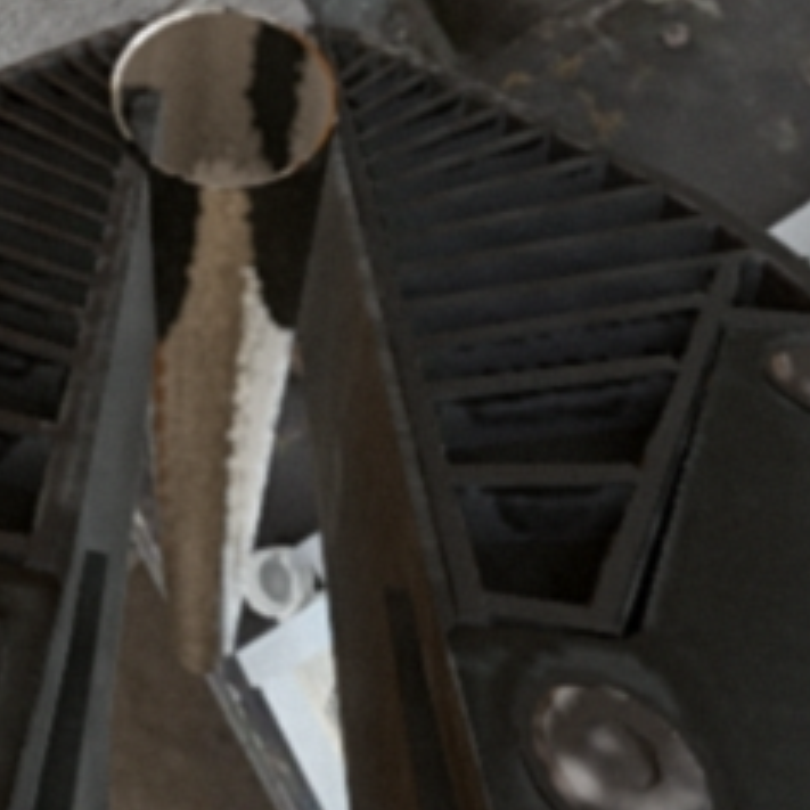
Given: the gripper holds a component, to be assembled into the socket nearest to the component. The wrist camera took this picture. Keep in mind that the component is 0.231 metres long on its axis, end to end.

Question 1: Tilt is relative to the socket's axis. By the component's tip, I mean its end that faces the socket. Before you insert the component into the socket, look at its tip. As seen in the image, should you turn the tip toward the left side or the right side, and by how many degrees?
The right side, 13 degrees

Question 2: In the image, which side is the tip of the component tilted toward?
Left

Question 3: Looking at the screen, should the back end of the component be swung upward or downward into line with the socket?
downward

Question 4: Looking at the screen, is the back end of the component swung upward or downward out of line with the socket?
upward

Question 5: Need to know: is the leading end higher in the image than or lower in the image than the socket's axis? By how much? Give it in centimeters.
Lower, 0.63 cm
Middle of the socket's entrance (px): [269, 582]
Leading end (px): [201, 636]
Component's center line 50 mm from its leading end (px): [202, 597]
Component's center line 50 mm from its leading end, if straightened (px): [151, 660]
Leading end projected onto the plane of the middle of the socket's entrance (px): [270, 603]
